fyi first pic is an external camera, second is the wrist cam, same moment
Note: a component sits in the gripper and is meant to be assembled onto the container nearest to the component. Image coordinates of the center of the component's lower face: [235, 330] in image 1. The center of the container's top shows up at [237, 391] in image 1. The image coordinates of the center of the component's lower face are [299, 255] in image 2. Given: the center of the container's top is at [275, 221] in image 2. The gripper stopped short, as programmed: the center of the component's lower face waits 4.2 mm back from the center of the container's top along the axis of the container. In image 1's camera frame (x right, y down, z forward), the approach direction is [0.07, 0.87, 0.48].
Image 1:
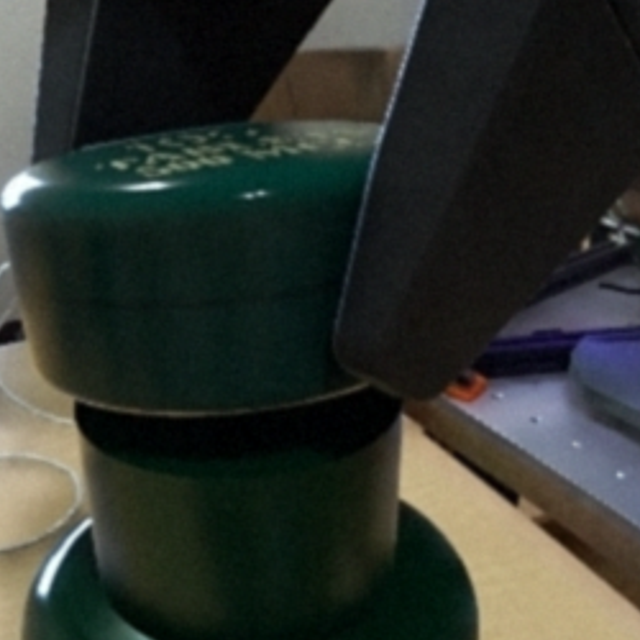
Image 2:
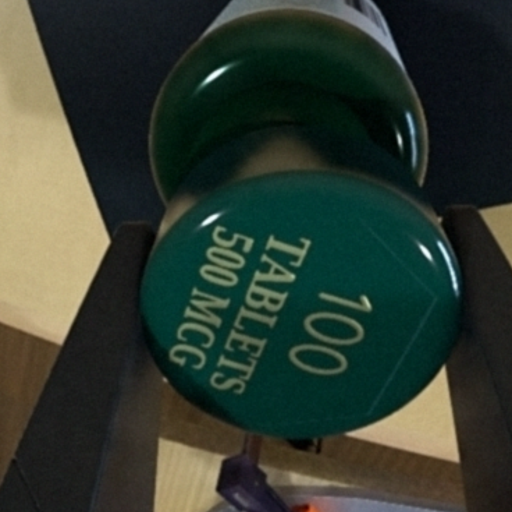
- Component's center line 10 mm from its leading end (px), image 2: [301, 294]
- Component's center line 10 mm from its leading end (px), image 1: [224, 229]
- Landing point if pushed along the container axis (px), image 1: [237, 369]
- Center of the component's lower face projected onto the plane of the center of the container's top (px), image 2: [300, 241]
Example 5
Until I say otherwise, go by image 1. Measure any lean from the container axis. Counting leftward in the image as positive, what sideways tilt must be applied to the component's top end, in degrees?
-2.5°
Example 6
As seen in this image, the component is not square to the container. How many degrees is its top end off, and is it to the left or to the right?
2.5 degrees, to the left
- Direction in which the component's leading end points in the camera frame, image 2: [0.02, -0.41, 0.91]
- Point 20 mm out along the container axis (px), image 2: [263, 298]
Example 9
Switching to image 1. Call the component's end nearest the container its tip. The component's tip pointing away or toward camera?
toward
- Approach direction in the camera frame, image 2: [0.09, -0.41, 0.91]
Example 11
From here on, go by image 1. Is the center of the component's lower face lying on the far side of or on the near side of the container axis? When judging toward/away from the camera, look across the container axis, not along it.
Far side
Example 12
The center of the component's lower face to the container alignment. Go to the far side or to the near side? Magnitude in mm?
Near side, 4.8 mm
